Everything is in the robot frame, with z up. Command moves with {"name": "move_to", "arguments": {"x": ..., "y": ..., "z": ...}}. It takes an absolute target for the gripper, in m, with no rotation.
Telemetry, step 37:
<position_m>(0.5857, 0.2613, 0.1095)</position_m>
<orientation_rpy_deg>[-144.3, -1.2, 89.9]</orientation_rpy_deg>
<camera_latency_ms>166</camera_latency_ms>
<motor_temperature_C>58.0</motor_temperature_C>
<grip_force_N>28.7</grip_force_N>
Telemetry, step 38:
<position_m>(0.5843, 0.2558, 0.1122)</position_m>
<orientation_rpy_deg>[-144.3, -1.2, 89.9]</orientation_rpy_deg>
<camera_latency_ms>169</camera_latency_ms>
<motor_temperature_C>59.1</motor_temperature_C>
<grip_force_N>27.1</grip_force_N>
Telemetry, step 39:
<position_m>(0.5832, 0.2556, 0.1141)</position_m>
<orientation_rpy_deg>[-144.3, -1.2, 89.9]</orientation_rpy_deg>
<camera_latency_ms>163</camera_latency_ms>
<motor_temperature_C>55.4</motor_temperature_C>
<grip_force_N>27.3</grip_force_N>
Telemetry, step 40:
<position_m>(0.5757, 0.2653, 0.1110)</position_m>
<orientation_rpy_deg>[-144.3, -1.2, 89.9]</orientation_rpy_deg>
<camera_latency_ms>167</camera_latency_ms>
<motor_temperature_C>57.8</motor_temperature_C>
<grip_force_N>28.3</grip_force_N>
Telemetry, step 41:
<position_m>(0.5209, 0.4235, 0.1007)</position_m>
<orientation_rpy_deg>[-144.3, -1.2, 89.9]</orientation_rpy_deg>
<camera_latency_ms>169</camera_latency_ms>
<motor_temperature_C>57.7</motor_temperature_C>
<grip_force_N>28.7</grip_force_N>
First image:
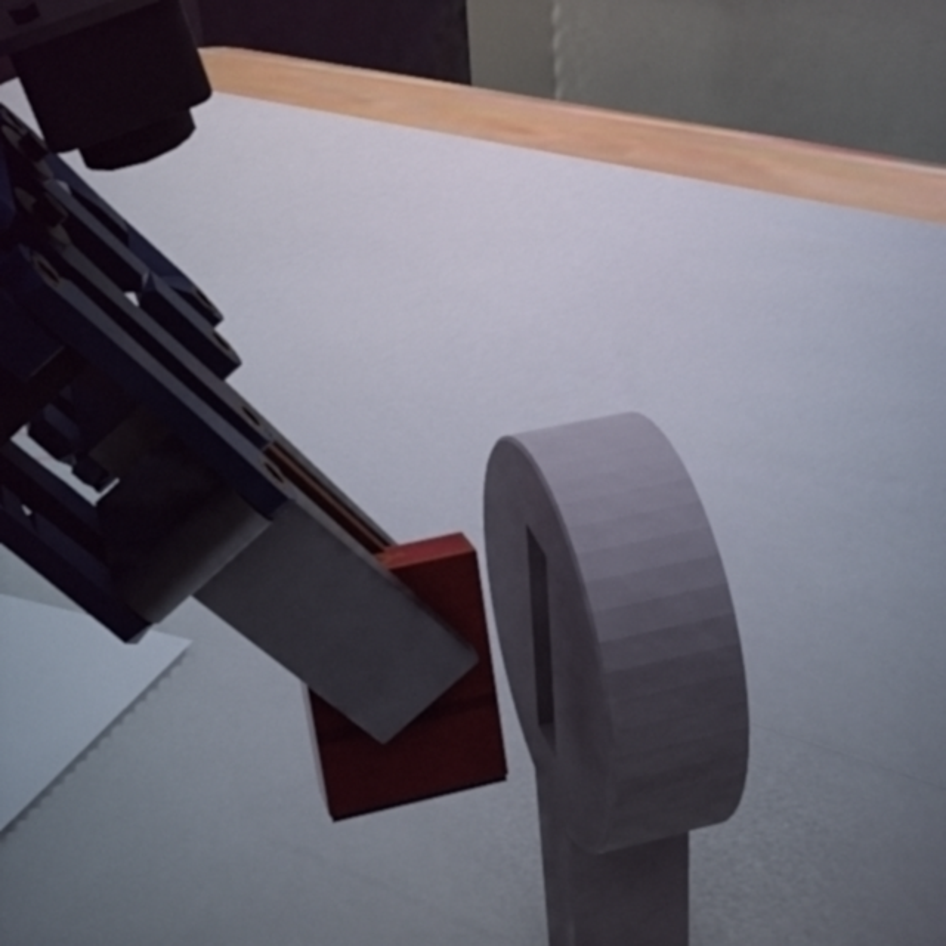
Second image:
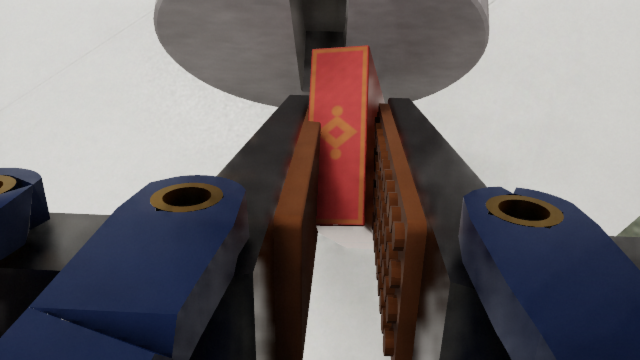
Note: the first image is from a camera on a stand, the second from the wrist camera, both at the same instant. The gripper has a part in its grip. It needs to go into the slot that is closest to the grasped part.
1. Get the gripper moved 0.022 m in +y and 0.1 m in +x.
{"name": "move_to", "arguments": {"x": 0.6209, "y": 0.4455, "z": 0.1007}}

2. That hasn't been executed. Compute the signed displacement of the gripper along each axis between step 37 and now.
(-0.0648, 0.1622, -0.0088)
